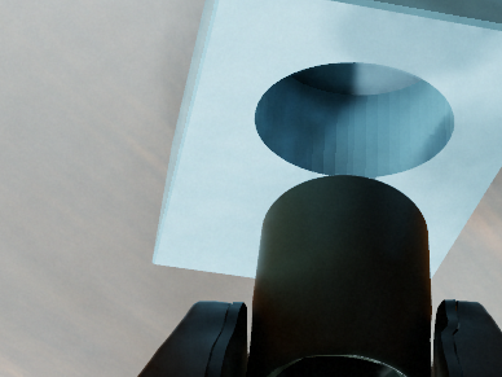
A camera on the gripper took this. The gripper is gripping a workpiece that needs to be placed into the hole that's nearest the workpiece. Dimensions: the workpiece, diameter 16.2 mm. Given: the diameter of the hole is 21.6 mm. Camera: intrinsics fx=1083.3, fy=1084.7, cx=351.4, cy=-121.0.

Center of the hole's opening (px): (354, 123)
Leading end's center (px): (344, 233)
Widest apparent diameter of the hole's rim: 200 px
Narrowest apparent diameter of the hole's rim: 115 px
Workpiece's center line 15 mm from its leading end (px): (340, 368)
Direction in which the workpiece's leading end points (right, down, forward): [0.02, -0.47, 0.88]
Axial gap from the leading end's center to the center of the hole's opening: 14 mm
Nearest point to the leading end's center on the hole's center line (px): (350, 246)
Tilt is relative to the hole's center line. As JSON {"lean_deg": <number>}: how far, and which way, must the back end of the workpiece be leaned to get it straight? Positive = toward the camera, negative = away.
{"lean_deg": -15}
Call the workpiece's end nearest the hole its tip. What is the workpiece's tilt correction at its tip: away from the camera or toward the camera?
The tip needs 15° toward the camera.
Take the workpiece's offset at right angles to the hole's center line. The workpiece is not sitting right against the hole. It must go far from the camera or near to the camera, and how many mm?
Far from the camera, by 2 mm.
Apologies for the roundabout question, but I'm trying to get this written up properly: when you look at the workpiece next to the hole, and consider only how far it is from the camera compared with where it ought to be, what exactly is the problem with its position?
It's too close to the camera
